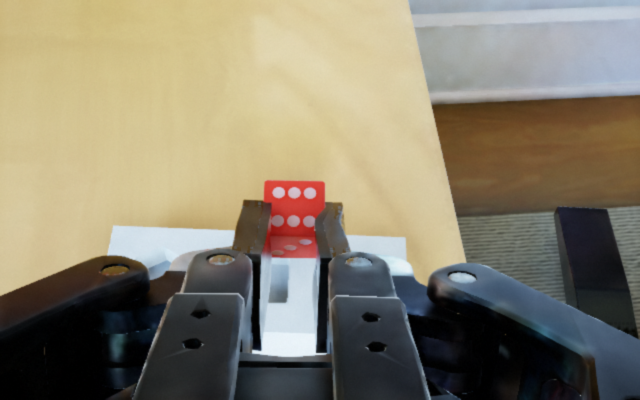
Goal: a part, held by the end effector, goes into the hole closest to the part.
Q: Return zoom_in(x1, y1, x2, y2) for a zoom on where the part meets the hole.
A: zoom_in(160, 90, 400, 330)
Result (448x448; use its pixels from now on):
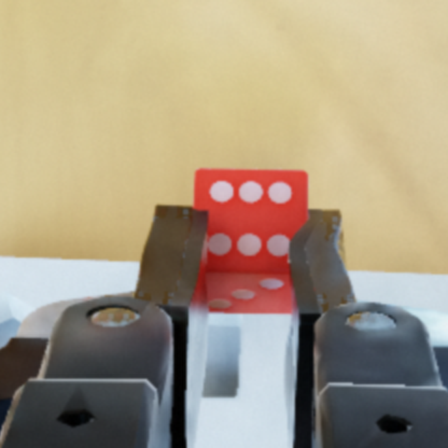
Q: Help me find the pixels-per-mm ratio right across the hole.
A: 6.5
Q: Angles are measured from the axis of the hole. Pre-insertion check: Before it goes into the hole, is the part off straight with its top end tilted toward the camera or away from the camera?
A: Its top end is tilted 5.5° toward the camera.
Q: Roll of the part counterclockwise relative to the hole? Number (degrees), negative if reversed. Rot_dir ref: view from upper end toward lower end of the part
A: +1.2
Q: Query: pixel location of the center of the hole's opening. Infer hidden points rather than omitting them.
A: (185, 346)
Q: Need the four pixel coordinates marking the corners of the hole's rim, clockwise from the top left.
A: (136, 296), (242, 300), (237, 398), (126, 394)
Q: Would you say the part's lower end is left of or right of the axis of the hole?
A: Right
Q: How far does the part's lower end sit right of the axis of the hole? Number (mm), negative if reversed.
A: +9.8
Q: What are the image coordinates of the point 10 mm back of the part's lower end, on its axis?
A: (250, 234)
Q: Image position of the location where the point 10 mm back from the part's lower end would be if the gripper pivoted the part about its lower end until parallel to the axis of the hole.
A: (251, 227)
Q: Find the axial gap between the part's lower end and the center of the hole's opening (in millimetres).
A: 27.2 mm
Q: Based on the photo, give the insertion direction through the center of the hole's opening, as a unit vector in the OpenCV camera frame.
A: [-0.03, 0.53, 0.85]
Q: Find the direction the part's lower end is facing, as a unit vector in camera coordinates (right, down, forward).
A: [-0.02, 0.45, 0.89]
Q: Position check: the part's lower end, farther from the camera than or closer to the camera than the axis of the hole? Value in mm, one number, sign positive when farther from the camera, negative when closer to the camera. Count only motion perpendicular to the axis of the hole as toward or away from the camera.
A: -1.5
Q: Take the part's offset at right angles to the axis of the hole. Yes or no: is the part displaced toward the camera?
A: Yes
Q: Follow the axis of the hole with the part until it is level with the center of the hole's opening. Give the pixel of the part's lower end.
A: (249, 352)
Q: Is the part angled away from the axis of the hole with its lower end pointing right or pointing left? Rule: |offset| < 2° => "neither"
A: neither
